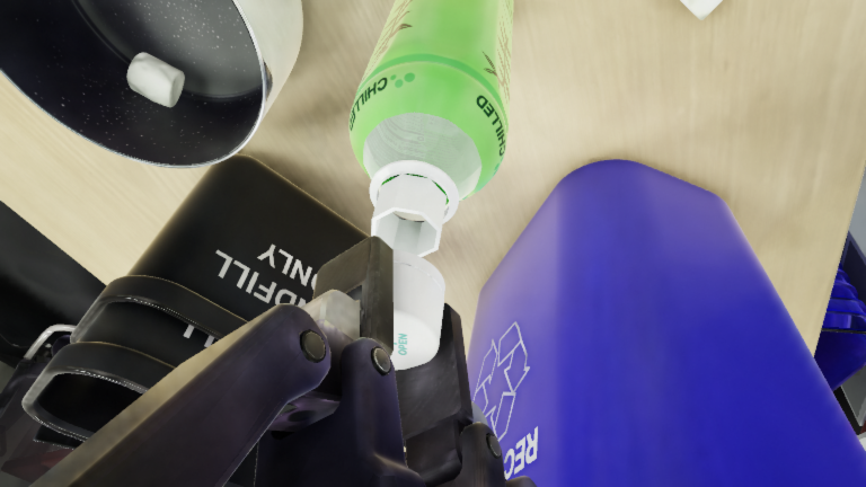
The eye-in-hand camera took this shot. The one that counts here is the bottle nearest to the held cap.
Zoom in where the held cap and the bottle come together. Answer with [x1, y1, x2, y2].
[290, 130, 490, 330]
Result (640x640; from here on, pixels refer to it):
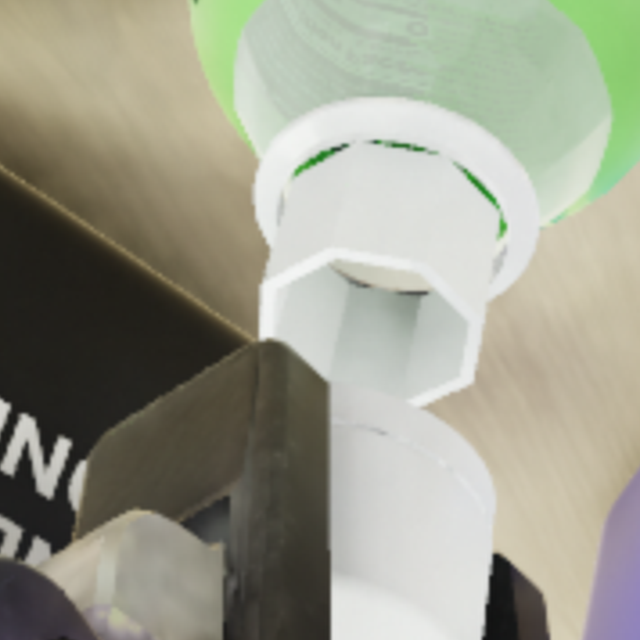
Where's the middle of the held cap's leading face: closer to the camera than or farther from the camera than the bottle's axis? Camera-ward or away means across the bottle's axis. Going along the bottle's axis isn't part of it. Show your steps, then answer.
Leading end at (334, 488), bottle at (369, 334)
Gap along the axis ≈ 24.9 mm
Pushed straight on, it lands at (376, 300)
Its miss has a component of 34.7 px closer to the camera
Scale that way ≈ 6.68 px/mm
Offset = 34.7 / 6.68 = 5.2 mm
So: Closer
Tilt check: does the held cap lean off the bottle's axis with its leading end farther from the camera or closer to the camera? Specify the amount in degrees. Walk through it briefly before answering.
If it were straight, the held cap would be seen about 52° from end-on
It's seen about 52° from end-on
Its tail end leans 52 - 52 = 0°
So: 0 degrees
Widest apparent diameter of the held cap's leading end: 325 px
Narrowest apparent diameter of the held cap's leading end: 202 px
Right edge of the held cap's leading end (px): (492, 520)
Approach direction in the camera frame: [0.12, -0.72, 0.68]
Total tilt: 1 degree
